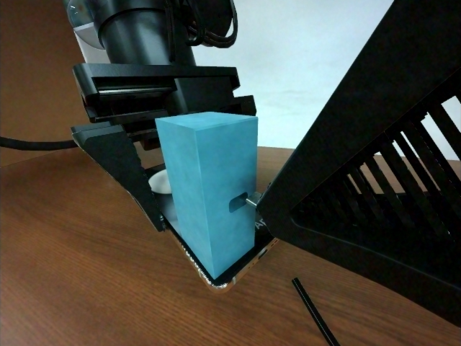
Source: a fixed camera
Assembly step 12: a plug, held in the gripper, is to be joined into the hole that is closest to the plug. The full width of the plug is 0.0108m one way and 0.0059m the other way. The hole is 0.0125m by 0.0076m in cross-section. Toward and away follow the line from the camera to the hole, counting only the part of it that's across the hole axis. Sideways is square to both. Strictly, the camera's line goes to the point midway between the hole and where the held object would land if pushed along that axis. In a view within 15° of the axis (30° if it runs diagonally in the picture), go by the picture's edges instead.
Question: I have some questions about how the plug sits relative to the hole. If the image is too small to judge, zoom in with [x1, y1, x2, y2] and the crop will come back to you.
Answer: [190, 140, 290, 240]
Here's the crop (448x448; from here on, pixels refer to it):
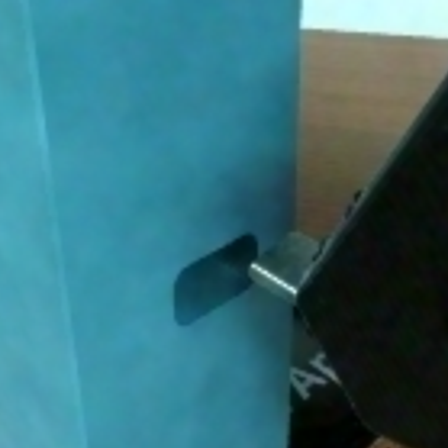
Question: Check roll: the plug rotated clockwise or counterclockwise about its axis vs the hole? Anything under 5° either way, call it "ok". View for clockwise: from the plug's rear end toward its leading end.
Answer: ok
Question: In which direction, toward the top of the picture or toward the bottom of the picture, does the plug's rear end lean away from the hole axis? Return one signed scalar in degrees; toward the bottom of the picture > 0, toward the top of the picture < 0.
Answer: 0.6
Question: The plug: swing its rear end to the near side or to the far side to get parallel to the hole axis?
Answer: near side
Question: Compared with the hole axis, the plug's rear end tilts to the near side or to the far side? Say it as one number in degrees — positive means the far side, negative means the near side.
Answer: 9.4
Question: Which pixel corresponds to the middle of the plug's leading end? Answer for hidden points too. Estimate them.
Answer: [272, 253]
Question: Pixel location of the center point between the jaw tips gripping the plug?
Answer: [396, 306]
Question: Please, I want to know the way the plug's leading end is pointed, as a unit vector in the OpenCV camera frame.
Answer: [-0.73, -0.38, 0.56]
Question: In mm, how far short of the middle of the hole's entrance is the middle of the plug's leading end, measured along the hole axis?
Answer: 5.9 mm
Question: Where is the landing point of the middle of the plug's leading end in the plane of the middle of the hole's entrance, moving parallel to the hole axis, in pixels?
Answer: [231, 230]
